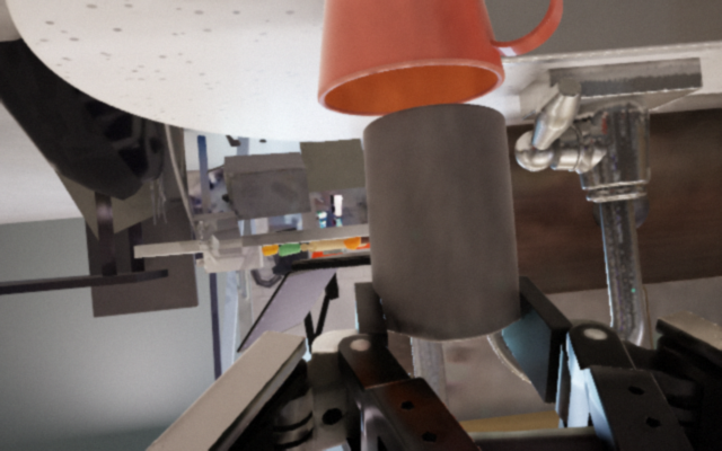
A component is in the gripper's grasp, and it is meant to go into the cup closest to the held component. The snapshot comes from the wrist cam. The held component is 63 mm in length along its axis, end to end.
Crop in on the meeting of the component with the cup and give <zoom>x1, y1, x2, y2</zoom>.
<zoom>170, 0, 600, 430</zoom>
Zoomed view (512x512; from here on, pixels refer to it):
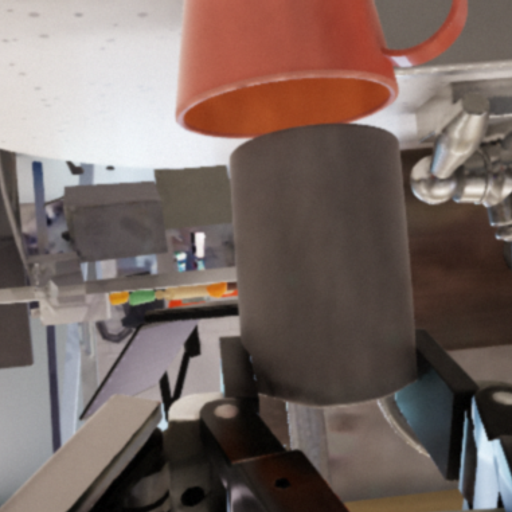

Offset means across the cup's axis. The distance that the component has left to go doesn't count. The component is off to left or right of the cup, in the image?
Right

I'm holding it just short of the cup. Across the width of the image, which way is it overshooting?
To the right.

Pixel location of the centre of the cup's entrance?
(285, 112)

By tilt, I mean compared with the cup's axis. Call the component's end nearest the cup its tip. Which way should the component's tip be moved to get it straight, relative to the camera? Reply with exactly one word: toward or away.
toward

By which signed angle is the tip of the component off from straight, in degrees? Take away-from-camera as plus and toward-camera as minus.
+6°

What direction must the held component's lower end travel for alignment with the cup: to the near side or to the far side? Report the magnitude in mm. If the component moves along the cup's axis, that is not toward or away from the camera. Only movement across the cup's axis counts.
3.3 mm to the far side

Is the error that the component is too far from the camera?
No

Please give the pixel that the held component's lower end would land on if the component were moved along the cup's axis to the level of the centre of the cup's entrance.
(307, 105)

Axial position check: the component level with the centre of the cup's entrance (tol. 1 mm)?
No

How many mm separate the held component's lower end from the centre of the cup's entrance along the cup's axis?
12.0 mm

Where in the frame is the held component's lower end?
(312, 151)

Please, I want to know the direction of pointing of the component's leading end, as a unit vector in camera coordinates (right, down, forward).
[-0.06, -0.99, 0.13]
